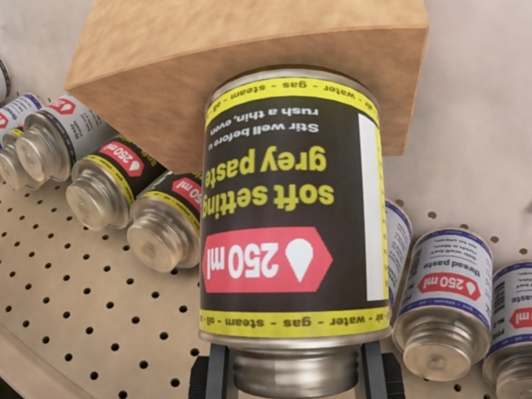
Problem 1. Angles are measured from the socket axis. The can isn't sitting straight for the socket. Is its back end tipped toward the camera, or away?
Away
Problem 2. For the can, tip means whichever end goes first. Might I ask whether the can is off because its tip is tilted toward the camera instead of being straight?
Yes
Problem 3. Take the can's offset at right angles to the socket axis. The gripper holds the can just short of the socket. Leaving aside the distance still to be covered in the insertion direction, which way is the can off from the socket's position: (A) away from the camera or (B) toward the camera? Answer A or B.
B
